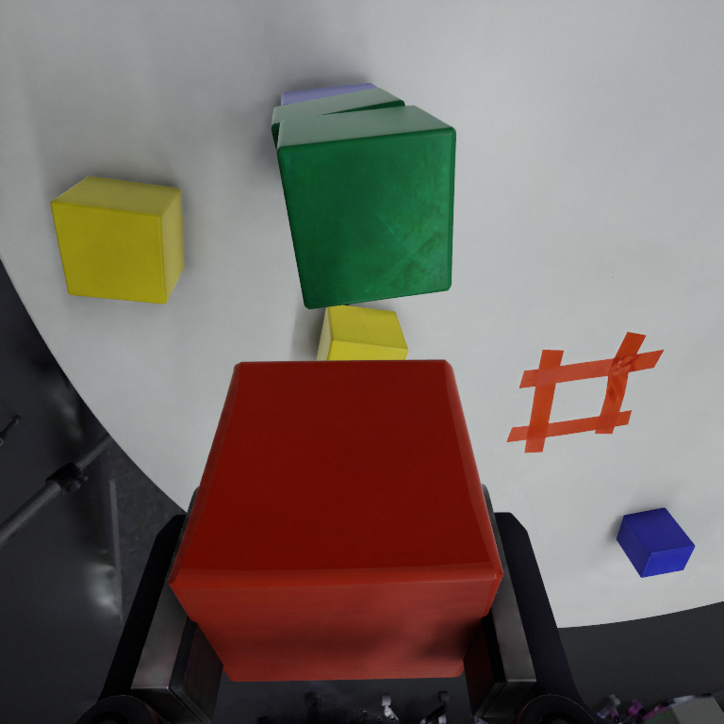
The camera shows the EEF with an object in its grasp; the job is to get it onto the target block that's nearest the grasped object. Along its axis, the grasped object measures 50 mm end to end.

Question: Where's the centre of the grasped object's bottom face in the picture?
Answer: x=346, y=429

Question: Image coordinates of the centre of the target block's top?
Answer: x=374, y=228

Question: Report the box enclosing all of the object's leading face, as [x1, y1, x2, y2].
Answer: [232, 355, 453, 485]

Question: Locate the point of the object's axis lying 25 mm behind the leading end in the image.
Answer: x=344, y=516

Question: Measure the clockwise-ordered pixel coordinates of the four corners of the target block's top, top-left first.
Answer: x=275, y=147, x=457, y=126, x=452, y=292, x=304, y=312

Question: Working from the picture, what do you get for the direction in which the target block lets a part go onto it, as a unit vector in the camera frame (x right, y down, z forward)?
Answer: [-0.12, -0.58, 0.81]

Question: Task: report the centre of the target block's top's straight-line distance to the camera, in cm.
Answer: 14.3 cm

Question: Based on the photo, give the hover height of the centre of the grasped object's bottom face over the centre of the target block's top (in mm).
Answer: 45.5

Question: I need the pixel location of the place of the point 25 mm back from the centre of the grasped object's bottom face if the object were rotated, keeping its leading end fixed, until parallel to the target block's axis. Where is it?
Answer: x=357, y=509

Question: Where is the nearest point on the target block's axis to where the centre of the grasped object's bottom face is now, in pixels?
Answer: x=404, y=300

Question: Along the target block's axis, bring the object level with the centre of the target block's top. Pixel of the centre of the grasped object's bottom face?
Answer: x=333, y=336

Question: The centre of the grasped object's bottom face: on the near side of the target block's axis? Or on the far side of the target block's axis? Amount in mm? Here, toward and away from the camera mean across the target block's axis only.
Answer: 33.5 mm to the far side

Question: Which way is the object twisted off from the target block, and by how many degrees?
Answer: Clockwise, 4°

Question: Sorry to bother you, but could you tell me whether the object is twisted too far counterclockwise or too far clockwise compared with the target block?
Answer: Clockwise

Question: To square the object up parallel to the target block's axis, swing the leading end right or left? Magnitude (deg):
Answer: 7° left

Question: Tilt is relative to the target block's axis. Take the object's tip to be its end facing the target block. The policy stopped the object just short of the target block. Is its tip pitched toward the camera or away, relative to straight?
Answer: Its tip is pitched toward the camera.
